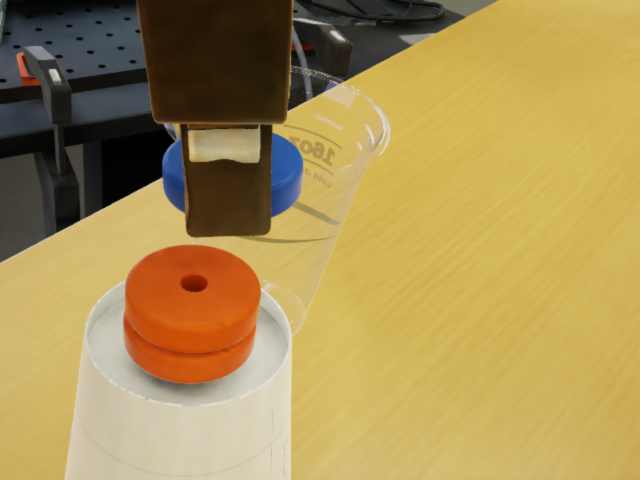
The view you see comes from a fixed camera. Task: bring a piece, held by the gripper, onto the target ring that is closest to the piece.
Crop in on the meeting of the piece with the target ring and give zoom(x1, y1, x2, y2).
zoom(70, 60, 400, 390)
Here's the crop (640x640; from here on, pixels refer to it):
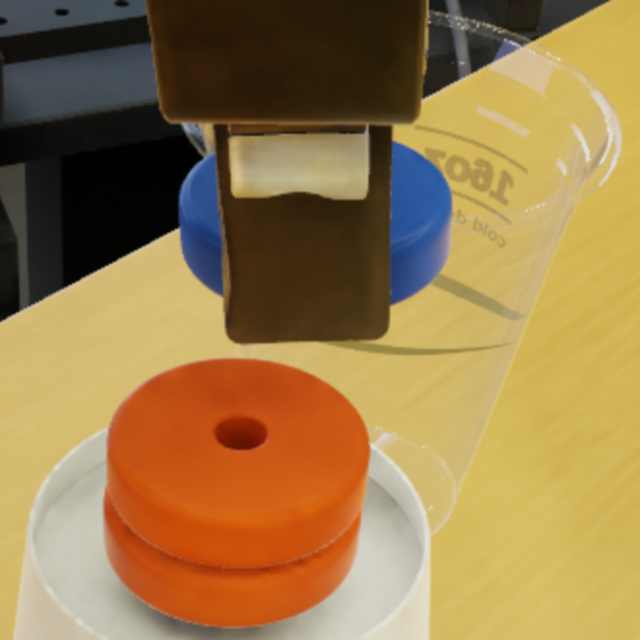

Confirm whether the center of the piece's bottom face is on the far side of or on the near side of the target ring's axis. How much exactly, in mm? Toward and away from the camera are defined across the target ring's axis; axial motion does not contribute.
11 mm to the far side

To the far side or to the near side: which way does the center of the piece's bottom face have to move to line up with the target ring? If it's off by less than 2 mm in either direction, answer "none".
near side

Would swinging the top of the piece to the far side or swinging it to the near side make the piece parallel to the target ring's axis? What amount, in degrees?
1° to the near side

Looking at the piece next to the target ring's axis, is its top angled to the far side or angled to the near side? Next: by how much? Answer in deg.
1° to the far side

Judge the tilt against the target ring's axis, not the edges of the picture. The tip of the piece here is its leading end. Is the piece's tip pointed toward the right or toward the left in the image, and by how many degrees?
Toward the right, 5°

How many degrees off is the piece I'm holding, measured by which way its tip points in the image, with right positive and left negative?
5°
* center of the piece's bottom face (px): [317, 249]
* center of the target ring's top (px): [241, 431]
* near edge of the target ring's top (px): [232, 519]
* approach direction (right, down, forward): [-0.13, 0.80, 0.59]
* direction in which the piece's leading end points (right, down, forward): [-0.05, 0.82, 0.58]
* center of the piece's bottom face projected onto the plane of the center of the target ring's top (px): [304, 389]
